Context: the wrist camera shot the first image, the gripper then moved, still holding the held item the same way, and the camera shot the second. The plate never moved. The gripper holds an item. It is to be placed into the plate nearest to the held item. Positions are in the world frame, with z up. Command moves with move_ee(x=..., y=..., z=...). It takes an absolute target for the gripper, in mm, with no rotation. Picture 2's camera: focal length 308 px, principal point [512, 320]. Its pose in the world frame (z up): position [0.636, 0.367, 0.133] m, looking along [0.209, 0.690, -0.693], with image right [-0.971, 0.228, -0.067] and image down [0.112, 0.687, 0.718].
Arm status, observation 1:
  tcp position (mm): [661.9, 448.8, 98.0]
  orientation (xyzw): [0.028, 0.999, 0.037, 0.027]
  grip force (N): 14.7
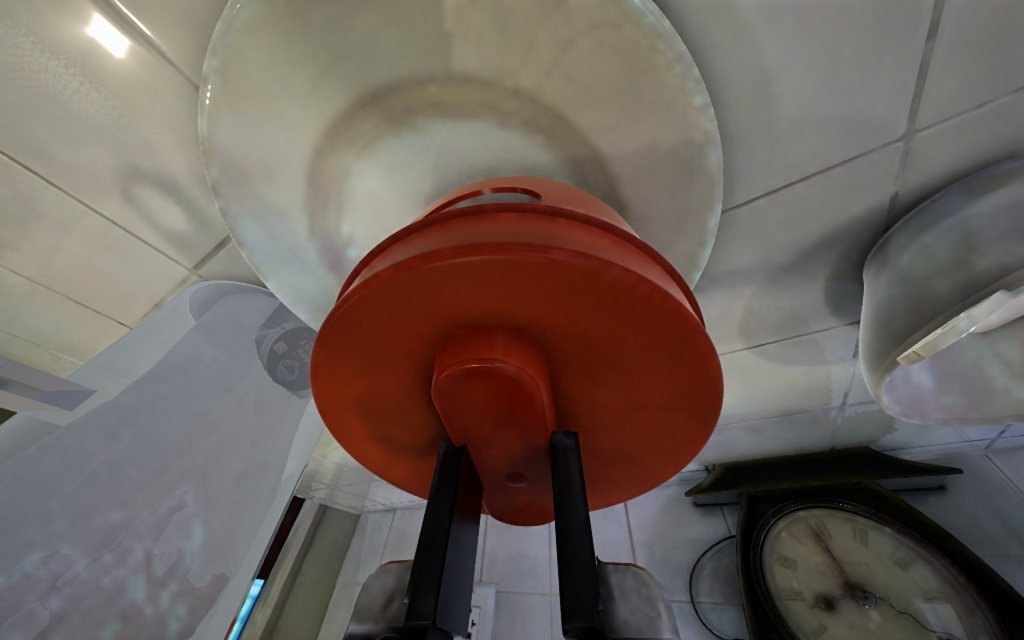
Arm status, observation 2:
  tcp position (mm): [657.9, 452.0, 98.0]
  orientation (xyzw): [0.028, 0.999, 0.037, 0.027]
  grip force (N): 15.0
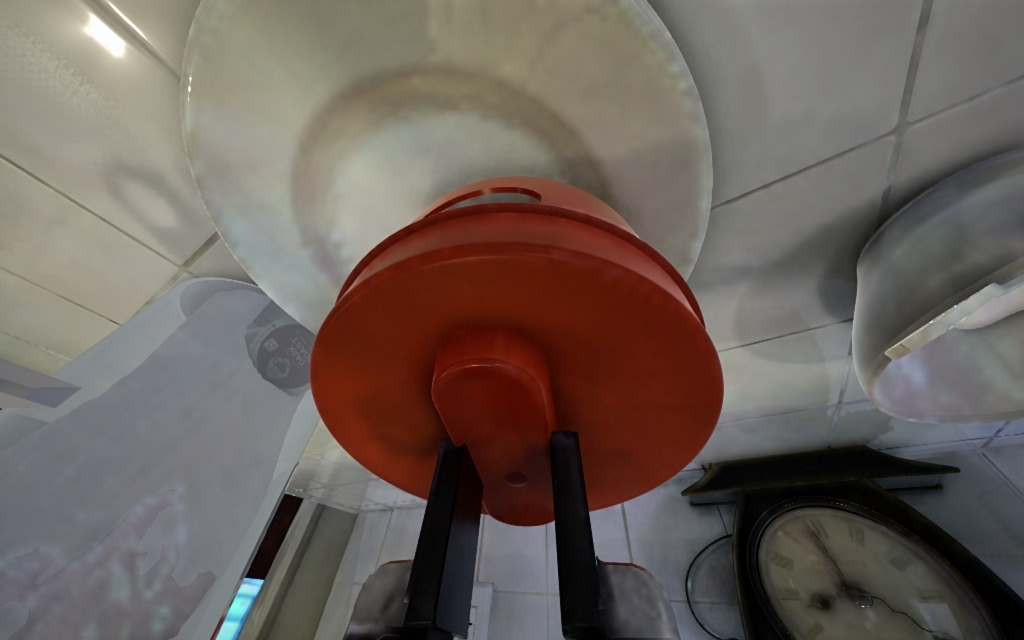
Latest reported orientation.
[0.028, 0.999, 0.037, 0.027]

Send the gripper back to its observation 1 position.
move_ee(x=661.9, y=448.8, z=98.0)
